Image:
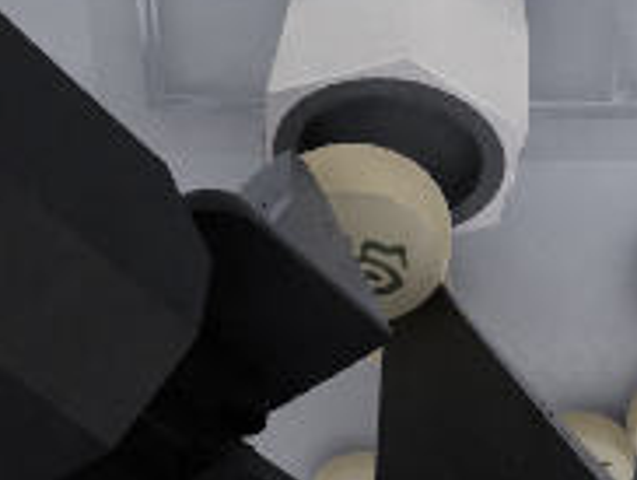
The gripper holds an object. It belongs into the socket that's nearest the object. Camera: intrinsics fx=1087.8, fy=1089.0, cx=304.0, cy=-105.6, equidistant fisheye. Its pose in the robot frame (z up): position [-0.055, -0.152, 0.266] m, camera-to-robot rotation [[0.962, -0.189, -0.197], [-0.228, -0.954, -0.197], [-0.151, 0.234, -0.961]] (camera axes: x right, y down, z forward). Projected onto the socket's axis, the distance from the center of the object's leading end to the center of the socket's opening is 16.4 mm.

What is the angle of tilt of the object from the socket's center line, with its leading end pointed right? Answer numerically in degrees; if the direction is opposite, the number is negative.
-2
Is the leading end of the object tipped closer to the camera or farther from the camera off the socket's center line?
Farther
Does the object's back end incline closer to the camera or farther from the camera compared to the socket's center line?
Closer
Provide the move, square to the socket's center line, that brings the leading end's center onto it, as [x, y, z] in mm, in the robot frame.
[4.0, -3.7, -0.9]
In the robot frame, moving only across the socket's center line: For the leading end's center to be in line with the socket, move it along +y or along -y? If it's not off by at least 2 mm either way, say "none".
-y
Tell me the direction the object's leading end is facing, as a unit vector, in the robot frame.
[-0.01, 0.17, -0.98]
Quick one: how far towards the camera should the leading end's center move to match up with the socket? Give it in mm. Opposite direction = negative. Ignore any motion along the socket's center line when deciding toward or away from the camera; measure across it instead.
-2
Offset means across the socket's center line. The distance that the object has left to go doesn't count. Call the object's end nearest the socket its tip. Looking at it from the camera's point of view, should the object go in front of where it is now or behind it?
behind
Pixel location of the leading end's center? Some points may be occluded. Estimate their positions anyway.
(355, 213)
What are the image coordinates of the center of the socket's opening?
(388, 163)
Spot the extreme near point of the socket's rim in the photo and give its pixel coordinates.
(398, 96)
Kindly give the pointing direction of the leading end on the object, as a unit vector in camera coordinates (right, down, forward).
[0.10, -0.39, 0.91]
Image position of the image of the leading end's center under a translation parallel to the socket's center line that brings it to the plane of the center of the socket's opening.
(364, 152)
